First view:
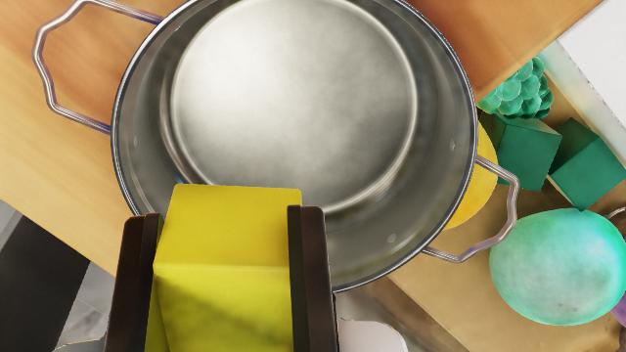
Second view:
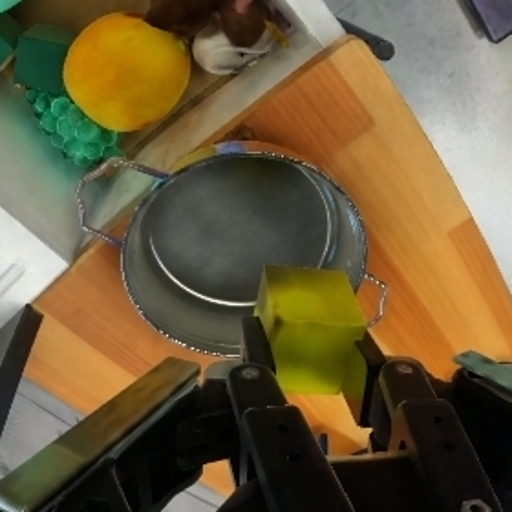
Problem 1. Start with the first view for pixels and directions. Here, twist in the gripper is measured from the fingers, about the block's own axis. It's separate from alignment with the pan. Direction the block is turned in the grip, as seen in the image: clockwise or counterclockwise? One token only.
clockwise
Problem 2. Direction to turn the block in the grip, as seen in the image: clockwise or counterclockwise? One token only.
counterclockwise
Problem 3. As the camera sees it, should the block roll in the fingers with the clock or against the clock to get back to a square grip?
against the clock
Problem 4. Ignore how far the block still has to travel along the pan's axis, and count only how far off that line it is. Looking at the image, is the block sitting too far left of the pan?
Yes
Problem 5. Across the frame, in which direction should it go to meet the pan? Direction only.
right
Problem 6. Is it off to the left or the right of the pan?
left
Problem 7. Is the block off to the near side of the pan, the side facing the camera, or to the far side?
far
